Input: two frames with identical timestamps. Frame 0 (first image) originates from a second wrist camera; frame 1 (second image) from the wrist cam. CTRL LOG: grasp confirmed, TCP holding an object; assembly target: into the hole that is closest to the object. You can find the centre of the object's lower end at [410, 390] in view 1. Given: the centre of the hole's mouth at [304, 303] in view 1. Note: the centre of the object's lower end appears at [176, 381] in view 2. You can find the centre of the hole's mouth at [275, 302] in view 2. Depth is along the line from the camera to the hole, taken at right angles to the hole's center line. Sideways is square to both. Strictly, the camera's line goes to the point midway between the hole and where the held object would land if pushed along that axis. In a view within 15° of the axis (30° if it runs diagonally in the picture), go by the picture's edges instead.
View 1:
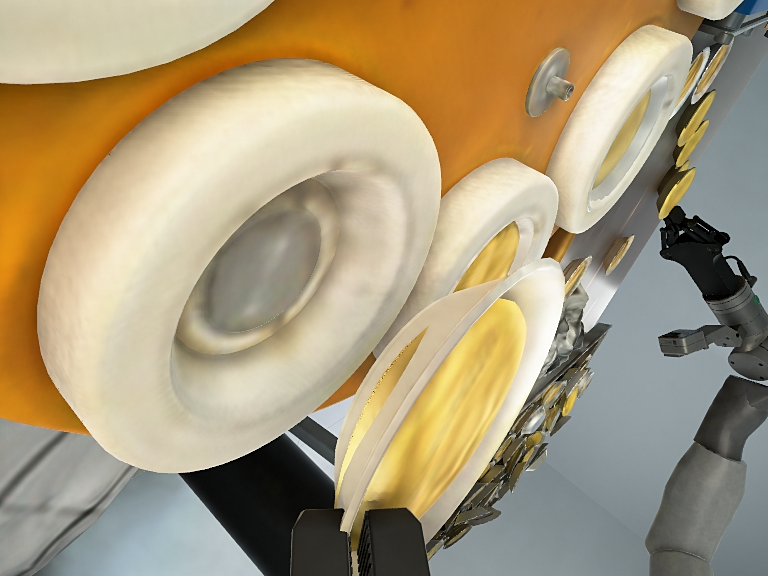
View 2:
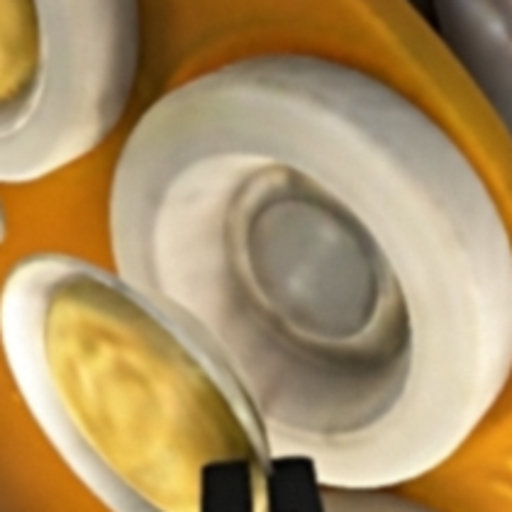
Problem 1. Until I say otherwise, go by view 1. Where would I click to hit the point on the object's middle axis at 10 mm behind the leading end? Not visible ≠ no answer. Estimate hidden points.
[449, 417]
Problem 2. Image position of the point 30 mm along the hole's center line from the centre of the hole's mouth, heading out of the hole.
[395, 379]
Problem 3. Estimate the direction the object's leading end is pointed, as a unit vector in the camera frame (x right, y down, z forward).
[-0.76, -0.45, 0.48]
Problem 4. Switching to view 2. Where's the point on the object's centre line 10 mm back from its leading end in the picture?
[142, 409]
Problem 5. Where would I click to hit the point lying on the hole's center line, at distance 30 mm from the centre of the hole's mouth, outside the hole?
[188, 367]
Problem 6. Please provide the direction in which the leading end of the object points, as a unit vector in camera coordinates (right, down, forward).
[0.64, -0.47, 0.61]
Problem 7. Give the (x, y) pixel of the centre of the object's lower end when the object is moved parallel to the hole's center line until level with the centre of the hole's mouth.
[277, 306]
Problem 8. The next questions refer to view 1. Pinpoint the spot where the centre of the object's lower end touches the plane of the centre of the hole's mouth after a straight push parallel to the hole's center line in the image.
[303, 301]
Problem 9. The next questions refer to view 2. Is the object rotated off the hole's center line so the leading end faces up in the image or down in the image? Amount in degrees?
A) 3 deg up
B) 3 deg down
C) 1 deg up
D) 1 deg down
A
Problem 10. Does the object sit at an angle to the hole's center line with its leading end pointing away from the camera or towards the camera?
towards
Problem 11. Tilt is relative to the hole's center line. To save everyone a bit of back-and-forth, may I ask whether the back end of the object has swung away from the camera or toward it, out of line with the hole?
Away
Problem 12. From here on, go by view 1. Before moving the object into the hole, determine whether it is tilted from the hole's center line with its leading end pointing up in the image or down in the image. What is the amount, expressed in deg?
down, 5 deg
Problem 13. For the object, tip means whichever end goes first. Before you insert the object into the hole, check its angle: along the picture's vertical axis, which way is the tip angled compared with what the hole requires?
Down
